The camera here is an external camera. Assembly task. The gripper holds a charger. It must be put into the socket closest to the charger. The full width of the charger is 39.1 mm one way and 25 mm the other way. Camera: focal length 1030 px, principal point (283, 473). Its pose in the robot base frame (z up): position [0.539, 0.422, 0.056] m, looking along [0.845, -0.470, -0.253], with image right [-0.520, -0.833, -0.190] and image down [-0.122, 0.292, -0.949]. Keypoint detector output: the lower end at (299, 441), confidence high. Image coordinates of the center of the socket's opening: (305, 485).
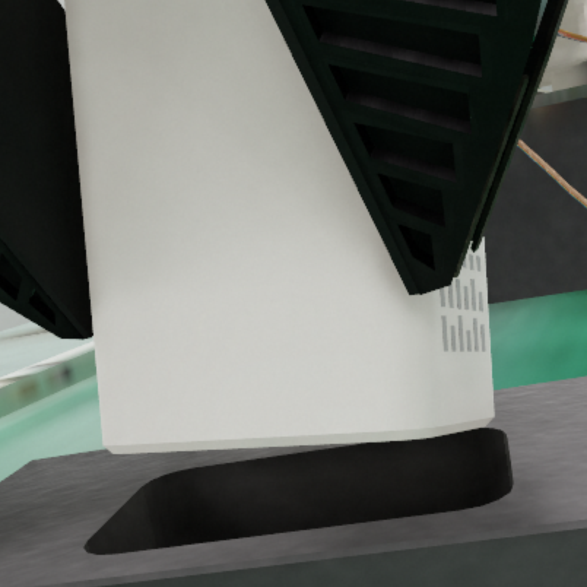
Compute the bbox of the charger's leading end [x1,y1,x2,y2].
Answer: [86, 425, 505, 458]
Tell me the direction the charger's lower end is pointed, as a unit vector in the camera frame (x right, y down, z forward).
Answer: [0.07, 0.99, 0.07]
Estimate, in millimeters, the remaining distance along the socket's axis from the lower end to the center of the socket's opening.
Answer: 5.1 mm
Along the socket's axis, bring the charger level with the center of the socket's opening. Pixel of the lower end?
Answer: (307, 485)
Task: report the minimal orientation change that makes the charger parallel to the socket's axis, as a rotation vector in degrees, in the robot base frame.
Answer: [-11, -6, 0]
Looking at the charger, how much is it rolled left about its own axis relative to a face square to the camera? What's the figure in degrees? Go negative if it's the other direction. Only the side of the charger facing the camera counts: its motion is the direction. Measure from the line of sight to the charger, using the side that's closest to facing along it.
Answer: 27.5
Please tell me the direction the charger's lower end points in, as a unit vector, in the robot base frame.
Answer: [-0.10, 0.19, -0.98]
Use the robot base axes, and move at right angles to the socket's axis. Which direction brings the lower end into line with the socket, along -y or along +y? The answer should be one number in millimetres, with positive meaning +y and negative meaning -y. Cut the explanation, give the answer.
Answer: 0.3
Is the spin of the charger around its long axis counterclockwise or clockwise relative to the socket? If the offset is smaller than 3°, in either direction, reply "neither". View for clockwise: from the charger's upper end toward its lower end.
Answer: Clockwise
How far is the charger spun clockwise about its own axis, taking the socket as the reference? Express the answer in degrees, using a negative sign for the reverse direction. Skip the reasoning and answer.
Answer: 16.7
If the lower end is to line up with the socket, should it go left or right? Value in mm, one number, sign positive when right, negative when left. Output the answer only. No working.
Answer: -0.3
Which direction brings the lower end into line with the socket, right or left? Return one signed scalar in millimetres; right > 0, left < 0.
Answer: -0.3
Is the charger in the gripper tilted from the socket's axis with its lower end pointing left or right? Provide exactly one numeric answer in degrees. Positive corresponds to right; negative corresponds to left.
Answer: -6.8
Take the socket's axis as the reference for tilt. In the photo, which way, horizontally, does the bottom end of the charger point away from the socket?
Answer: Left
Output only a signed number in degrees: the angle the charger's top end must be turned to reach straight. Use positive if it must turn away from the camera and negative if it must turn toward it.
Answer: -10.5
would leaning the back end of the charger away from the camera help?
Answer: no
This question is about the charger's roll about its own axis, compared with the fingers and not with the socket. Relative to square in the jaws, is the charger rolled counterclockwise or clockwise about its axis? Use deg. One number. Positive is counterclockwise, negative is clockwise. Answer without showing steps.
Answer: 5.7
